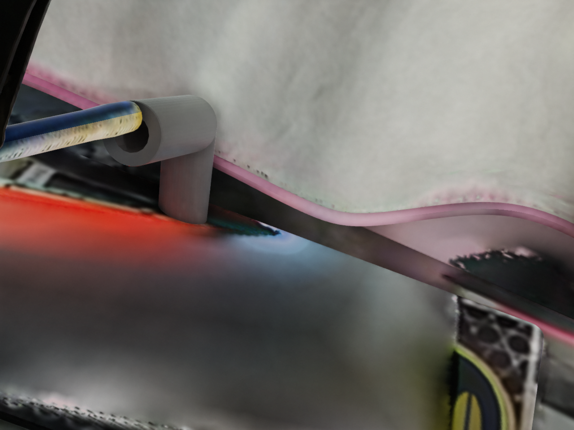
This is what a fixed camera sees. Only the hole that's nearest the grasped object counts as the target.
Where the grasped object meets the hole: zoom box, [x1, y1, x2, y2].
[40, 60, 180, 200]
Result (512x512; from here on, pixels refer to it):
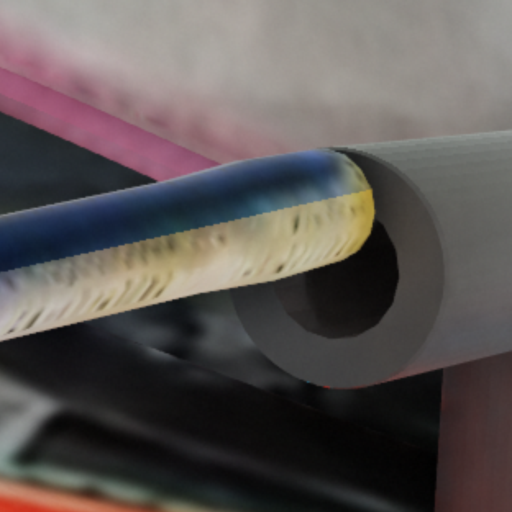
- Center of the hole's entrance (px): [334, 269]
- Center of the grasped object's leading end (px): [324, 205]
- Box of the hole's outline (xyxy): [270, 198, 399, 339]
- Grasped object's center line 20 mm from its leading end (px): [160, 241]
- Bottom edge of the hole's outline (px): [346, 339]
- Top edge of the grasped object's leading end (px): [313, 147]
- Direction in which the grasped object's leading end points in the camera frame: [0.38, -0.21, 0.90]
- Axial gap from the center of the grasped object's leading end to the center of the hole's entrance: 2 mm
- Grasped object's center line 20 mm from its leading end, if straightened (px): [188, 222]
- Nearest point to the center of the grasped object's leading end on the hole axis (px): [323, 271]
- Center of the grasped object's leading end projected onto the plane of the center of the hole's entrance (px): [335, 203]

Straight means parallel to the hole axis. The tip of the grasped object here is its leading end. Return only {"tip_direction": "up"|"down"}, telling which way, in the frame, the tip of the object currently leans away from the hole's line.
{"tip_direction": "up"}

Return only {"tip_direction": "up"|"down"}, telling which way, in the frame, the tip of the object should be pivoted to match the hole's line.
{"tip_direction": "down"}

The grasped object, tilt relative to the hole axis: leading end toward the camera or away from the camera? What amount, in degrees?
6.4° toward

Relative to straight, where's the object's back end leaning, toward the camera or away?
It's leaning away from the camera.
